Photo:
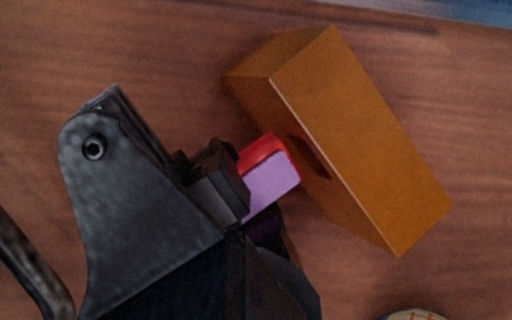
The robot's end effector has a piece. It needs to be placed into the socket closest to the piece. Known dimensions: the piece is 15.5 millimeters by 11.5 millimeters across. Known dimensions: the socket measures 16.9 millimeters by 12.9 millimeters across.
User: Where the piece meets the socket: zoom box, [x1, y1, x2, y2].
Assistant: [230, 90, 350, 210]
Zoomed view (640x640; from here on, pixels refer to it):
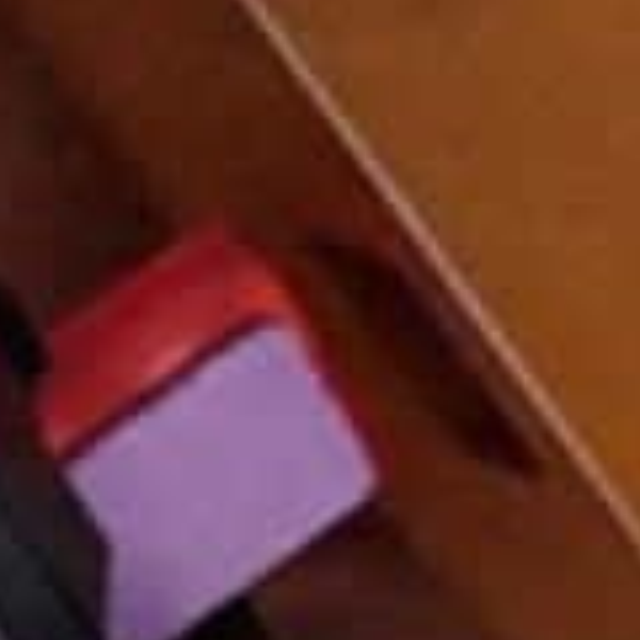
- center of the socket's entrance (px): (425, 357)
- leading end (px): (309, 351)
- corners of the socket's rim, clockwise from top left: (297, 230), (386, 253), (559, 489), (461, 452)
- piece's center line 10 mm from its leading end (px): (168, 453)
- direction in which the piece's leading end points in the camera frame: [0.81, -0.58, 0.08]
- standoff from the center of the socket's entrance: 3.6 mm
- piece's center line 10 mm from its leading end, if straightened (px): (179, 464)
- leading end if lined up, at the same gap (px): (378, 399)
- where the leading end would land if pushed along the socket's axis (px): (356, 310)

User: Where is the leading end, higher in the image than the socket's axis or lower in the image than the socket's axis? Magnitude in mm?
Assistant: higher, 4.6 mm

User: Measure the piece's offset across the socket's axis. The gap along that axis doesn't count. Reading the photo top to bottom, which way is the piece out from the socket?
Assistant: Toward the top

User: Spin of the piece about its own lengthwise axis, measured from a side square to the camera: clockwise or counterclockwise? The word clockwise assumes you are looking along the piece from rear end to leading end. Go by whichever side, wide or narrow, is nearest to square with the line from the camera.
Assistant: clockwise

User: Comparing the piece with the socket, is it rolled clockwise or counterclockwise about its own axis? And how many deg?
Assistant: clockwise, 14 degrees

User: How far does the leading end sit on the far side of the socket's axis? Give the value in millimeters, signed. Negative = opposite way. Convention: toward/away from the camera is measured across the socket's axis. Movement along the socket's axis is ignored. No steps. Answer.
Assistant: +5.2

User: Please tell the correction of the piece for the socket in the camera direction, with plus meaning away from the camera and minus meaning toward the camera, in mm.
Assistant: -5.2 mm

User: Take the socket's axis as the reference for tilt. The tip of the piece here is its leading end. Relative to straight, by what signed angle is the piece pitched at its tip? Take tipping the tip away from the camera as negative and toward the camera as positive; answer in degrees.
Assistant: +4°

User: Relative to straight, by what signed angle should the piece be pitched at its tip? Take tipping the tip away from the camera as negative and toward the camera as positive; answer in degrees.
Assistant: -4°

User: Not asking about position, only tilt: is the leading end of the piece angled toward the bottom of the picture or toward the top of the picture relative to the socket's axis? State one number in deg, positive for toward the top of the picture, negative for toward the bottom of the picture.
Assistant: -5

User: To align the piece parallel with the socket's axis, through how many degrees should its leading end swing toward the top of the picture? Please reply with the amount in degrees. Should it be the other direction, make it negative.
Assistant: +5
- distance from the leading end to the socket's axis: 6.9 mm
